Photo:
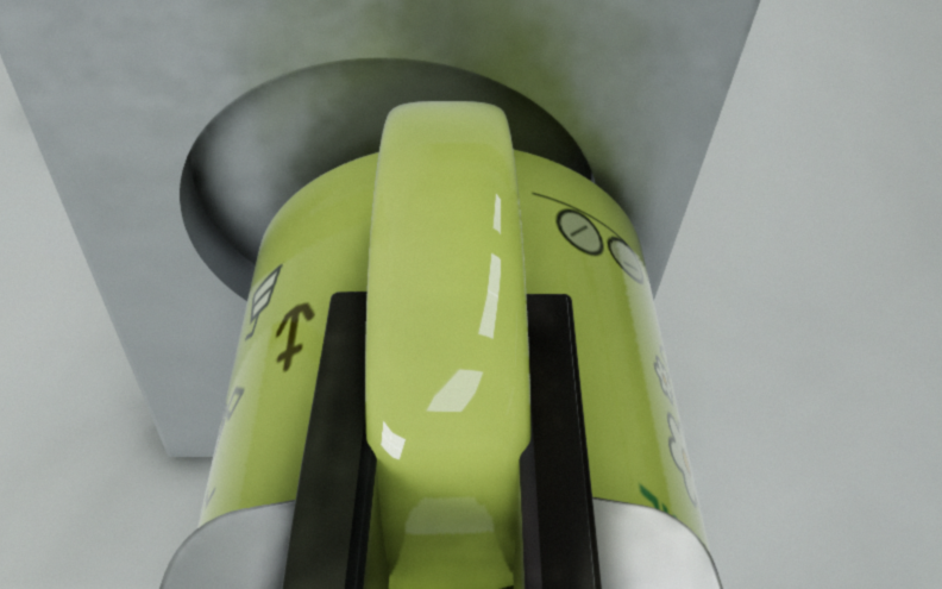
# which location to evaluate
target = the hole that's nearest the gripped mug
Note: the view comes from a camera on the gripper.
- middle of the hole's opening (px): (394, 225)
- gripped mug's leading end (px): (453, 283)
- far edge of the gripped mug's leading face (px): (447, 386)
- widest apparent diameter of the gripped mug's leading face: 384 px
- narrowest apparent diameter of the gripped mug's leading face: 245 px
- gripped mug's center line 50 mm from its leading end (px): (453, 502)
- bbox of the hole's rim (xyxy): [179, 57, 596, 343]
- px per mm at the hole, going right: 4.9
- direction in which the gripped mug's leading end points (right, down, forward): [-0.05, -0.72, 0.69]
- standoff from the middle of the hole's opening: 2.7 mm
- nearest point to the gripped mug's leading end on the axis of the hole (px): (393, 235)
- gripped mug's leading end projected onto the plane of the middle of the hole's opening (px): (453, 273)

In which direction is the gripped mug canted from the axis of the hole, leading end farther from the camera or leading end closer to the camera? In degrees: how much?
farther, 0.2 degrees

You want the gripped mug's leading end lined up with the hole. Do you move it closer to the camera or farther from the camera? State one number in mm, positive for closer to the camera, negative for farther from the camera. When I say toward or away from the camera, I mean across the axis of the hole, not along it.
15.5

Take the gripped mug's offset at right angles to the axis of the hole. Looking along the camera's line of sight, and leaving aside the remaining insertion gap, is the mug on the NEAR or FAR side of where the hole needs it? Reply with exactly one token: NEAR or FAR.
FAR

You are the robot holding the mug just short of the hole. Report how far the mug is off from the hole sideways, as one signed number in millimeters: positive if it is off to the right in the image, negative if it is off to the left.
+12.7 mm

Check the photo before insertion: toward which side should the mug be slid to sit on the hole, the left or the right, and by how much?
The left, 12.7 mm

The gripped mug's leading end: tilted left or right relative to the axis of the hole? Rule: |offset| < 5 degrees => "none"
none
